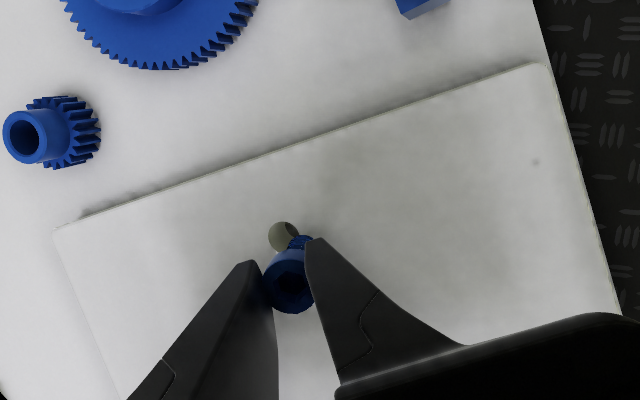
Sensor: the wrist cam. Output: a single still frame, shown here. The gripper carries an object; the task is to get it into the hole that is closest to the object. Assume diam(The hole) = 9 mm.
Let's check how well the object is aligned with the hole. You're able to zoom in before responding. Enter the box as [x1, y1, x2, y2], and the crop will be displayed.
[210, 150, 380, 320]
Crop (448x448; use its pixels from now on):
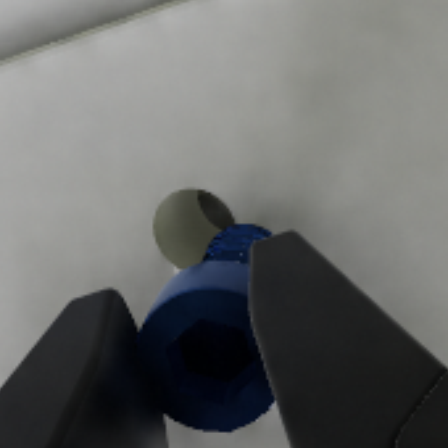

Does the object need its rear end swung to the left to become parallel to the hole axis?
Yes

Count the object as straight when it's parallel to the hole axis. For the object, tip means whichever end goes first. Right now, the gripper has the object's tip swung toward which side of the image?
Left

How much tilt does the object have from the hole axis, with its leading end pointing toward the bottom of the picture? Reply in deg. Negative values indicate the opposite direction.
1.3

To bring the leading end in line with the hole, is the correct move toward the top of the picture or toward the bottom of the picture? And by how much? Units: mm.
2.0 mm up

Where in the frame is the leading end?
(246, 261)

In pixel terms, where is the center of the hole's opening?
(194, 231)

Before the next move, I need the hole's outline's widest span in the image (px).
87

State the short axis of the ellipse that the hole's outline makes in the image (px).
77

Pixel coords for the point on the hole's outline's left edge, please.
(153, 227)

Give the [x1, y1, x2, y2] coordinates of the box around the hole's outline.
[153, 189, 235, 272]

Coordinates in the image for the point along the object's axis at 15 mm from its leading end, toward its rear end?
(229, 309)

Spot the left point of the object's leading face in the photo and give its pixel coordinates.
(205, 260)

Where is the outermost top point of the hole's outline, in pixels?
(193, 189)

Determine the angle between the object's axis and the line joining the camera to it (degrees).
18.3

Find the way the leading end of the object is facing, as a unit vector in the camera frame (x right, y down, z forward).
[0.07, -0.21, 0.97]

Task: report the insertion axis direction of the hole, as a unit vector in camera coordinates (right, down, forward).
[0.27, -0.22, 0.94]

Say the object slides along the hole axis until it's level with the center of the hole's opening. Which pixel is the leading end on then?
(252, 254)
